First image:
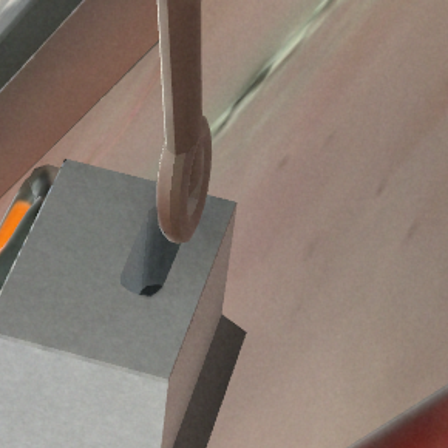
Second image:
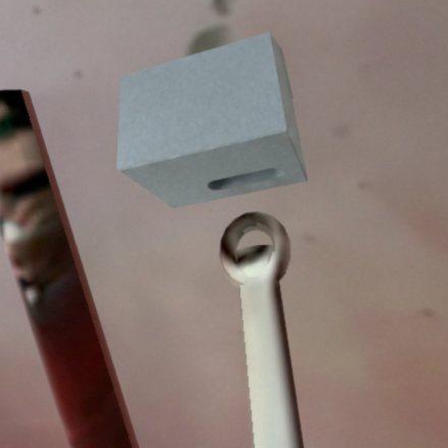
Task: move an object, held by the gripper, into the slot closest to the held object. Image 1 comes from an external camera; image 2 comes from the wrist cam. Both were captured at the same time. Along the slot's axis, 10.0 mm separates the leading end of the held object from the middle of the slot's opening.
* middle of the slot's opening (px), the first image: (155, 248)
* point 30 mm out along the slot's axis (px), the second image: (254, 260)
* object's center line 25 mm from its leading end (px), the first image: (183, 142)
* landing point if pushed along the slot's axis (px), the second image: (246, 187)
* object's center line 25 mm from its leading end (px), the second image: (256, 277)
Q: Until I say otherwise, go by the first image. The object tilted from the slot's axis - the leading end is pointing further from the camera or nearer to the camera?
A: nearer
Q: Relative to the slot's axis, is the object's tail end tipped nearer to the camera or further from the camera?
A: further
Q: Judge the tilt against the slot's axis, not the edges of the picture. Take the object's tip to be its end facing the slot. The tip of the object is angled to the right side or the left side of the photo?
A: It is angled to the right side.
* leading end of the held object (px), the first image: (186, 230)
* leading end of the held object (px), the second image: (248, 211)
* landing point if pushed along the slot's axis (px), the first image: (183, 261)
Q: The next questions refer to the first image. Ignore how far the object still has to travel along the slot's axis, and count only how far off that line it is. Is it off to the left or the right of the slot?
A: right
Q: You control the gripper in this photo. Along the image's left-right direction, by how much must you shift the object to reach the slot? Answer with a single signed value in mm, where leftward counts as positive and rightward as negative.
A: +7 mm
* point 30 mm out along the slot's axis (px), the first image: (164, 151)
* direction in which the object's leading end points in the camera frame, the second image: [-0.07, -0.82, 0.57]
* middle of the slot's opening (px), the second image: (245, 179)
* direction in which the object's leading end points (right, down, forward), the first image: [0.04, 0.72, 0.70]
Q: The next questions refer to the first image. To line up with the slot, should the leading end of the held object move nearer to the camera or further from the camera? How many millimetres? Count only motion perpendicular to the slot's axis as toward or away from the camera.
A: 3 mm further
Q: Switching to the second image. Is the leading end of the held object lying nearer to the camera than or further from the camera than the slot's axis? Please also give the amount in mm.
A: 7 mm further
